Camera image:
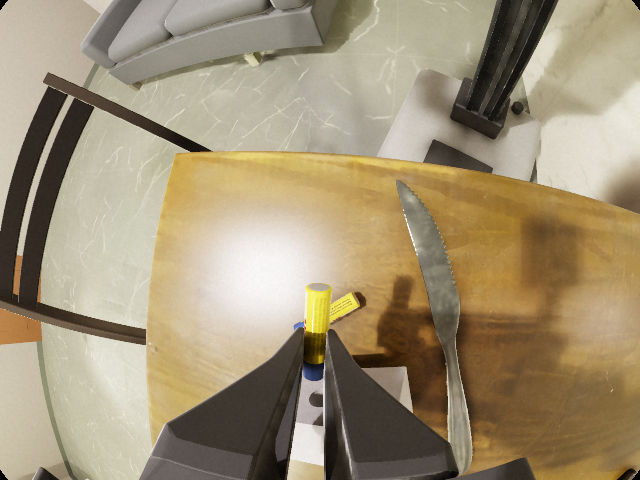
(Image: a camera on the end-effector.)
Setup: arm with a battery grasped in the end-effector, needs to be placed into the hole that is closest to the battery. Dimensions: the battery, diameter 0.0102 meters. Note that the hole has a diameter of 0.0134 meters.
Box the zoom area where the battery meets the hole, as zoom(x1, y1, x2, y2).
zoom(230, 300, 370, 440)
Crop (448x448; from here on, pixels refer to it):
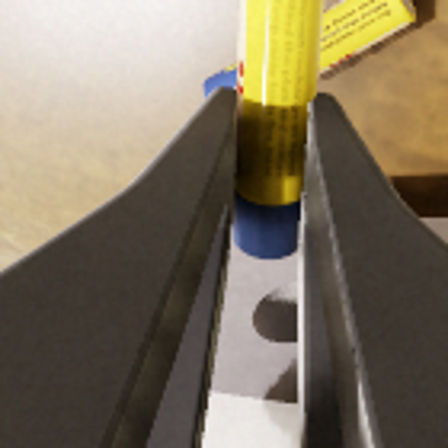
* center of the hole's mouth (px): [295, 310]
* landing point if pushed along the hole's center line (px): [296, 310]
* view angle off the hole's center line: 47°
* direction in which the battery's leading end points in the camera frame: [-0.05, 0.98, 0.21]
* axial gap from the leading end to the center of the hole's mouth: 14 mm
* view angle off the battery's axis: 49°
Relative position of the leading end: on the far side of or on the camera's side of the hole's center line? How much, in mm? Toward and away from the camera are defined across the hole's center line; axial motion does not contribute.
0 mm
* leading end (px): [267, 243]
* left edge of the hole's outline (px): [253, 326]
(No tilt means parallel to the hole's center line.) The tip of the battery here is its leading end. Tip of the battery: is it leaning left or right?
Left.
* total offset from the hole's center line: 0 mm
